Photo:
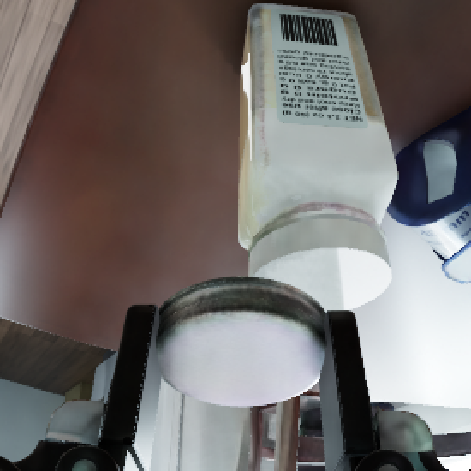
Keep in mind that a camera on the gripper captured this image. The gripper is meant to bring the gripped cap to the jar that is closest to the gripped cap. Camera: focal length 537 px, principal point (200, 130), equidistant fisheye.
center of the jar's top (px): (320, 285)
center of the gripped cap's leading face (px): (241, 332)
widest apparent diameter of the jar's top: 143 px
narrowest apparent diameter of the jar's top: 67 px
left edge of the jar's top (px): (248, 289)
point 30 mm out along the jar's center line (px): (327, 392)
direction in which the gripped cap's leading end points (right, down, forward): [0.08, -0.53, 0.84]
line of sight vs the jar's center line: 62 degrees
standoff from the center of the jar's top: 13.5 mm
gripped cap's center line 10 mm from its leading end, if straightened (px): (240, 369)
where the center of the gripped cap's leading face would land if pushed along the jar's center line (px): (242, 286)
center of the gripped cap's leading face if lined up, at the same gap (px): (324, 331)

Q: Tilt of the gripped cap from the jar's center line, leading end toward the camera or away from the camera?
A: away

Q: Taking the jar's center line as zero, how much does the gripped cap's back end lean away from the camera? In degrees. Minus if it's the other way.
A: -13

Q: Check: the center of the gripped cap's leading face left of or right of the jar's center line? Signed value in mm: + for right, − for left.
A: -21.0

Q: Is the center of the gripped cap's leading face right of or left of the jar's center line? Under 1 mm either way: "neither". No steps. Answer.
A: left

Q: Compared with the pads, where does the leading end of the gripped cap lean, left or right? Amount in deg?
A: 0 degrees
